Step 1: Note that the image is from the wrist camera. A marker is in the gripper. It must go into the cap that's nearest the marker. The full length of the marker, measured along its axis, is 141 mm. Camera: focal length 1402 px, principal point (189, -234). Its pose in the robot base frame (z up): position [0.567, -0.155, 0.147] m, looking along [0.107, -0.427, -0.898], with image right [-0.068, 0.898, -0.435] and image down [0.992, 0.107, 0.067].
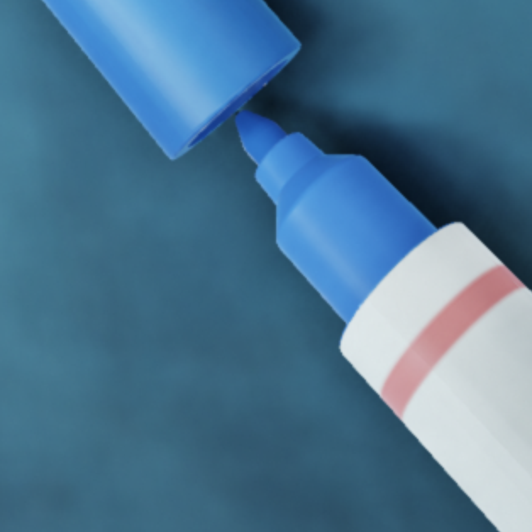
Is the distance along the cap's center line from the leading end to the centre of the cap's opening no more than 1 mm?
yes
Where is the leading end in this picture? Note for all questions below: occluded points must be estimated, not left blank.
(239, 114)
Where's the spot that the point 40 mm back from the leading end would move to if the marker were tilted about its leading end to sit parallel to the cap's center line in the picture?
(488, 412)
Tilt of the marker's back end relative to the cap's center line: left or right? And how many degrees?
right, 3 degrees
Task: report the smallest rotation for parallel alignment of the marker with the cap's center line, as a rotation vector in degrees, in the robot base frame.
[-11, 9, -12]
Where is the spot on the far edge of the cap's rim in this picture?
(240, 106)
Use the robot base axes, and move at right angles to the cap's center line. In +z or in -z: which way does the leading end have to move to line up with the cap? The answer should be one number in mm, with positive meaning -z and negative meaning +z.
-3.5
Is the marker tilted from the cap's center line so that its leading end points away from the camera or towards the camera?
away
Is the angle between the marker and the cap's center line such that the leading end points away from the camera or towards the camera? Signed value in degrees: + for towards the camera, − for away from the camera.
-18
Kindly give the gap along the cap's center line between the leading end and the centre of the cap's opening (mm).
0.8 mm
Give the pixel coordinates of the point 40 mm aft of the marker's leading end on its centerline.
(508, 399)
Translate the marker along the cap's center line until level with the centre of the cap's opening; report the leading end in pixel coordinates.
(234, 109)
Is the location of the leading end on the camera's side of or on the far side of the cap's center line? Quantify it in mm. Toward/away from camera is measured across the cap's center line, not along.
Hard to tell from this view: probably between 0.0 mm and 13.0 mm to the far side. I'd look again from closer, or from another side.
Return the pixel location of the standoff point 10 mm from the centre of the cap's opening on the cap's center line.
(298, 175)
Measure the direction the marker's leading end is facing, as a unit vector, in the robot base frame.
[-0.46, -0.86, -0.24]
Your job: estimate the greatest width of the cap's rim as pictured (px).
128 px
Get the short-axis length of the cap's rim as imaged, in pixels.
8 px
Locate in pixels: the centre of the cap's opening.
(237, 103)
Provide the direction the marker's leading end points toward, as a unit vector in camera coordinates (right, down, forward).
[-0.64, -0.56, 0.53]
